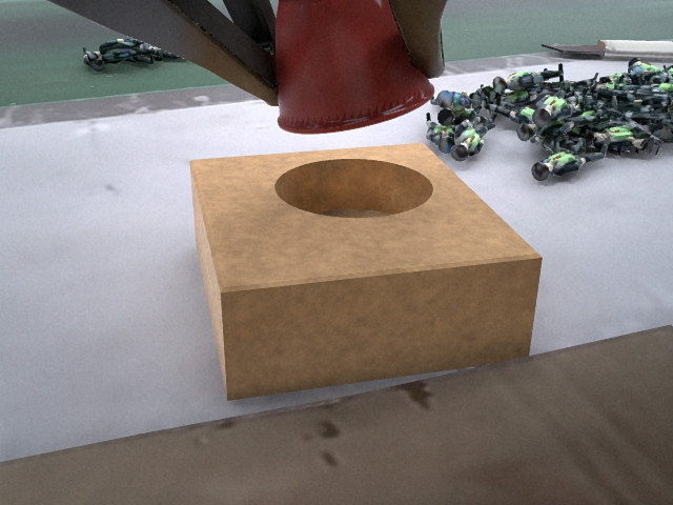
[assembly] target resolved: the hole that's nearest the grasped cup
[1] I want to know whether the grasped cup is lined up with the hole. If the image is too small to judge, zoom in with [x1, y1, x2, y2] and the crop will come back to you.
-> [170, 0, 530, 360]
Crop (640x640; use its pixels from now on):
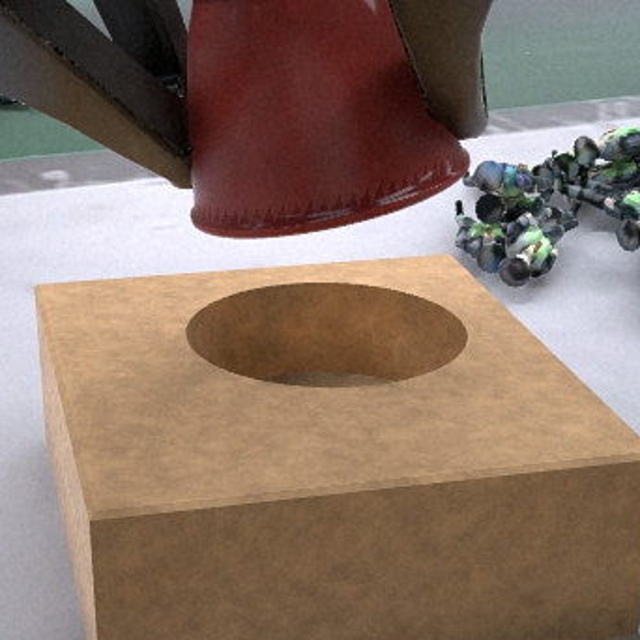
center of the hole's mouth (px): (326, 330)
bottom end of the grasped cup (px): (330, 192)
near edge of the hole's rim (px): (325, 387)
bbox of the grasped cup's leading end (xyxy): [192, 149, 470, 240]
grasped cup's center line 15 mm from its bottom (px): (307, 83)
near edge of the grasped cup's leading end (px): (328, 230)
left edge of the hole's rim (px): (186, 327)
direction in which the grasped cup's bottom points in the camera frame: [0.21, 0.89, 0.39]
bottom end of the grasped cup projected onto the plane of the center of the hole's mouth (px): (327, 331)
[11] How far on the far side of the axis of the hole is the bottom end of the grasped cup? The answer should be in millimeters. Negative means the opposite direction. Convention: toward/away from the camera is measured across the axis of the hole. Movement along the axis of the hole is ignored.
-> 0
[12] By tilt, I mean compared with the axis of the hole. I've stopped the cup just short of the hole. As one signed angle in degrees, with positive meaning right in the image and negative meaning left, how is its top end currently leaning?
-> -13°
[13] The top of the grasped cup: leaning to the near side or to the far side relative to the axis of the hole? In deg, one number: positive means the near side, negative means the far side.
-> -2
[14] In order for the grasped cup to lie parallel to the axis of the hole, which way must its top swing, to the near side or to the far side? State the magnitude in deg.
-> near side, 2°
